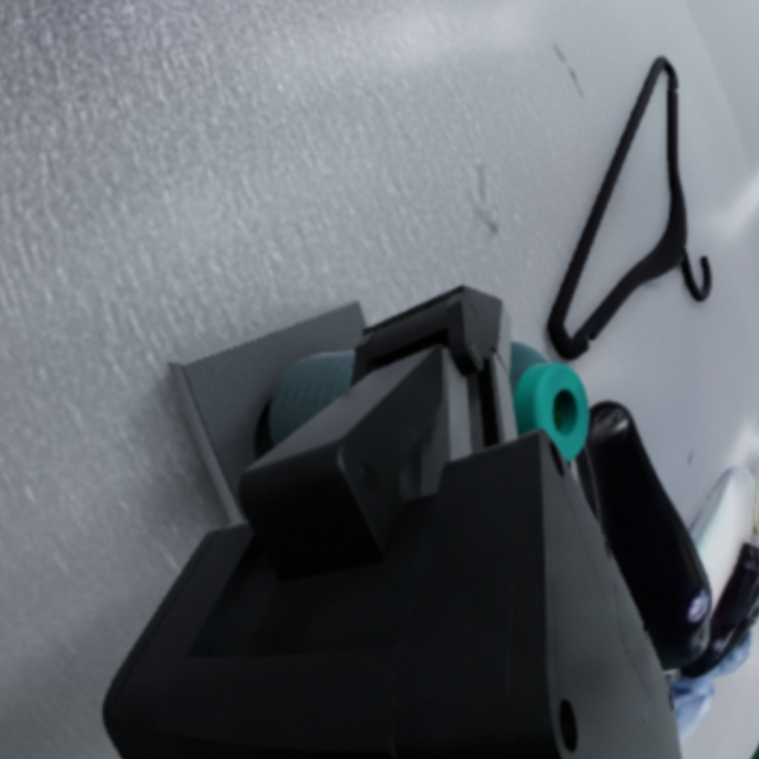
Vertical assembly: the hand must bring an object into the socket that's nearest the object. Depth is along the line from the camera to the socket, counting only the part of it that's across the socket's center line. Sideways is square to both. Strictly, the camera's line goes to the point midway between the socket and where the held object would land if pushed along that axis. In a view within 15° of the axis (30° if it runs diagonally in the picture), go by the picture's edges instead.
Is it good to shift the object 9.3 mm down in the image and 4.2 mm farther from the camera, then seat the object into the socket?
Not yet. Tilt the object's back end 7.8 deg down in the image and 6.2 deg closer to the camera, pivoting on its leading end. Then make that move, and guide it straight in.
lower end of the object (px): (326, 421)
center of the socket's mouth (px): (319, 441)
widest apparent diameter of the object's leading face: 131 px
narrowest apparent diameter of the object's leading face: 110 px
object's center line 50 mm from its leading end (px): (407, 420)
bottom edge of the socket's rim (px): (301, 506)
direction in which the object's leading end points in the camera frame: [-0.69, 0.18, 0.70]
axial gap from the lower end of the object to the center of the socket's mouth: 10.1 mm
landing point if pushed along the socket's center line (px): (316, 418)
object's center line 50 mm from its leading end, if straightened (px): (390, 436)
